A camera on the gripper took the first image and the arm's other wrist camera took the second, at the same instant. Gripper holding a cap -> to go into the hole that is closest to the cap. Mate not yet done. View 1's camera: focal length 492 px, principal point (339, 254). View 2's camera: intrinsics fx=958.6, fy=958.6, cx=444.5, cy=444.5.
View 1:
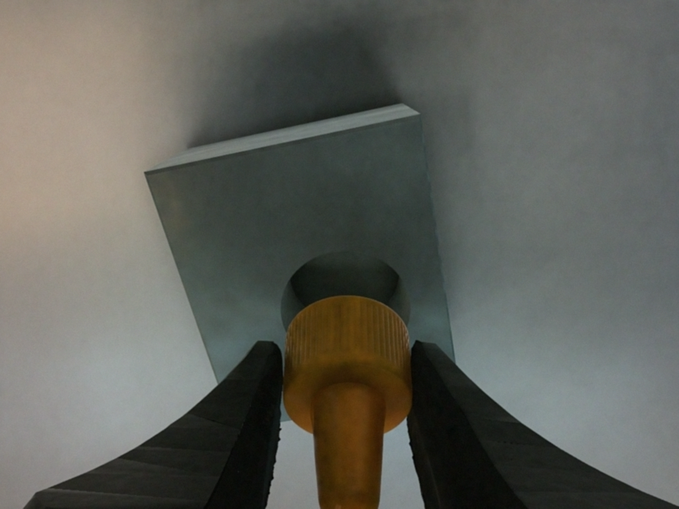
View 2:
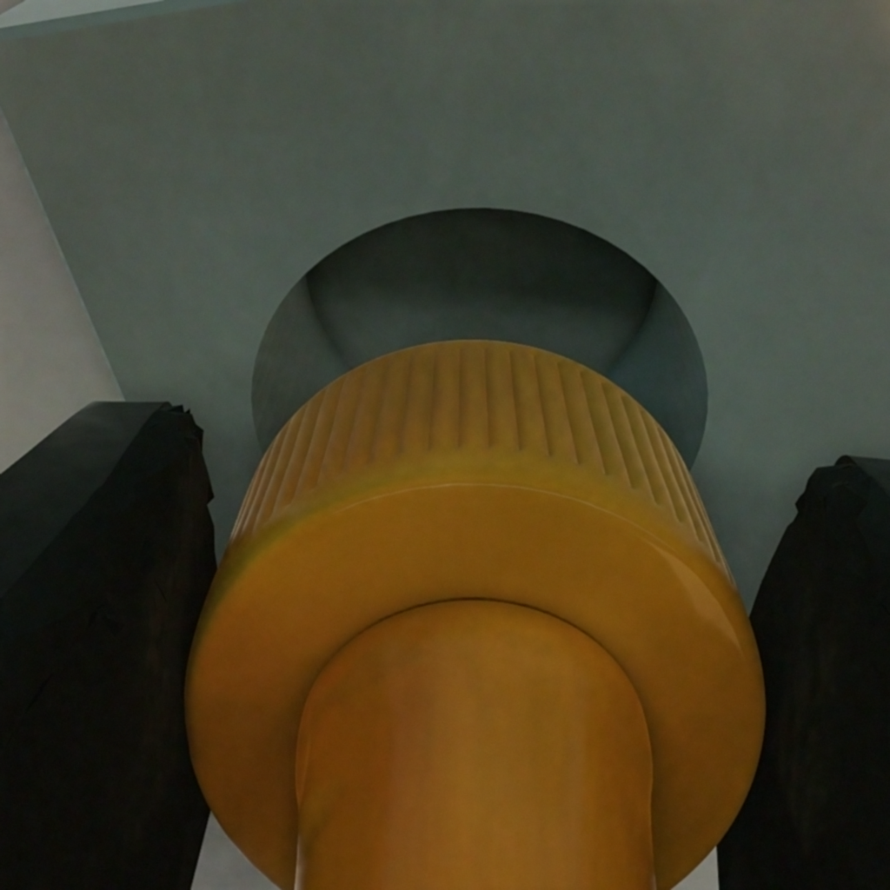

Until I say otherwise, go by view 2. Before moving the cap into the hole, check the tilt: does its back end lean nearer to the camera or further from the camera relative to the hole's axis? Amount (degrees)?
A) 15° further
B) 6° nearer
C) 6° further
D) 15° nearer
D
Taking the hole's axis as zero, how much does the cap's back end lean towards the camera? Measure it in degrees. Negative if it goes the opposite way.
15
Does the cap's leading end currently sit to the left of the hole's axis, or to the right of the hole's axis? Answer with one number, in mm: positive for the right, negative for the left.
0
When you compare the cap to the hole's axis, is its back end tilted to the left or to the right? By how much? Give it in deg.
Right, 1°
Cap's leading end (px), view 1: (347, 340)
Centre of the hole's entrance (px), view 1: (345, 311)
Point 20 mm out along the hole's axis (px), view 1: (346, 348)
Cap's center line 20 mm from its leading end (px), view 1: (347, 405)
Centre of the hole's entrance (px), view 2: (477, 423)
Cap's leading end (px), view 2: (470, 557)
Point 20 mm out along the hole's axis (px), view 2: (473, 596)
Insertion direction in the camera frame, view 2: [0.04, -0.59, 0.81]
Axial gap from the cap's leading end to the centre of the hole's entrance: 16 mm
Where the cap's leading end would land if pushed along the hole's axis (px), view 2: (474, 422)
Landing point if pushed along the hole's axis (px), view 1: (346, 311)
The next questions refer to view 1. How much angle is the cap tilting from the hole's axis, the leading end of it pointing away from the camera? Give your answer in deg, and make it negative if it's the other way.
-15
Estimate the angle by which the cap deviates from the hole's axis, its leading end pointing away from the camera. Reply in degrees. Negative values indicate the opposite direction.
-15
